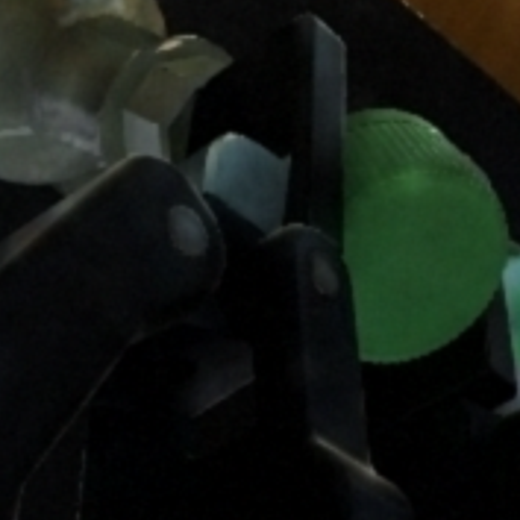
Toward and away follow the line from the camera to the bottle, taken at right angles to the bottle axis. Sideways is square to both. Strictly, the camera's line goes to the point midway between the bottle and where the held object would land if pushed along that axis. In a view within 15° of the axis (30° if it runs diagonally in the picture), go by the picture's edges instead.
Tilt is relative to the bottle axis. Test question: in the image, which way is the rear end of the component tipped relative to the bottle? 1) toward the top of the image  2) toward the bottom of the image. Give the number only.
2
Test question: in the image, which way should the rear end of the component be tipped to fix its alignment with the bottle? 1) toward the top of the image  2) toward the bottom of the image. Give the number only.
1
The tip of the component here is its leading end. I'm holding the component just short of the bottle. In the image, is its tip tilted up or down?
Up
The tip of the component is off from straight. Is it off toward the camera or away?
away
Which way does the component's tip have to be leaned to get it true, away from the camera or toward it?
Toward
